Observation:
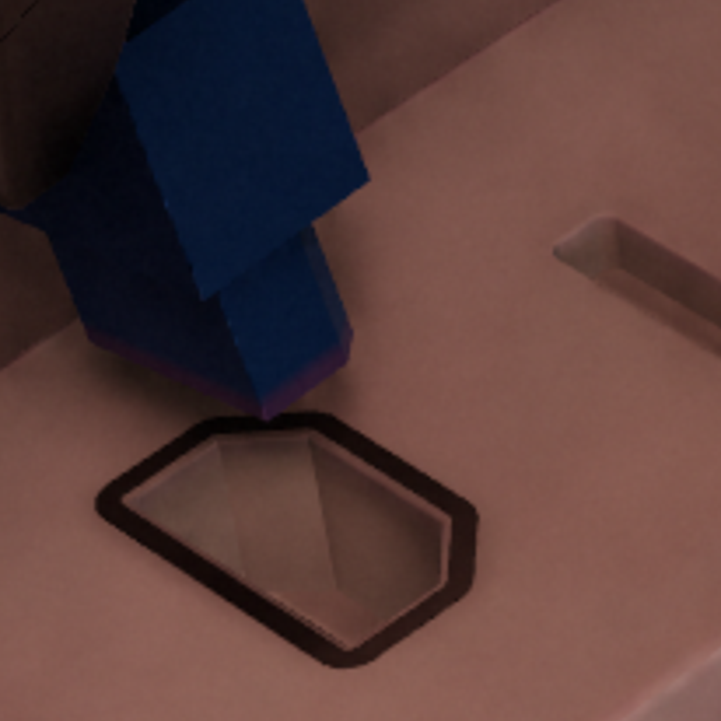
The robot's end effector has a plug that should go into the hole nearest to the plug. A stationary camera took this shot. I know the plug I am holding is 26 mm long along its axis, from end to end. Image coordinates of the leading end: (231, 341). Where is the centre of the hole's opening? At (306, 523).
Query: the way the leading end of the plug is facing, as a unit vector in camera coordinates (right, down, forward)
[0.27, 0.80, 0.53]
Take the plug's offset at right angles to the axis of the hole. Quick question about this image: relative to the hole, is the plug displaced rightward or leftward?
It's displaced leftward.
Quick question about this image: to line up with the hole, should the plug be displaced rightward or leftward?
It should be displaced rightward.
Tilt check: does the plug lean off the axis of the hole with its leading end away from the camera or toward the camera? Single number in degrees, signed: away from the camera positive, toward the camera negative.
-8
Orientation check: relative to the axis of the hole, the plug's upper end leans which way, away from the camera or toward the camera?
away
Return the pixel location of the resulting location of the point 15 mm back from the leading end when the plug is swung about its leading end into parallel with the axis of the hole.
(189, 130)
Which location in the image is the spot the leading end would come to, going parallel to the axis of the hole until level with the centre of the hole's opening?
(255, 466)
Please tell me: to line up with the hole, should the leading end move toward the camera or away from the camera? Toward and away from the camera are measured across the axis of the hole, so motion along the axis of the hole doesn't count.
toward
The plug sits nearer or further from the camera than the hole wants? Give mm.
Further, 5.6 mm.
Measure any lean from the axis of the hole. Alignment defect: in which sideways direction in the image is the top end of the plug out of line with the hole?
Left
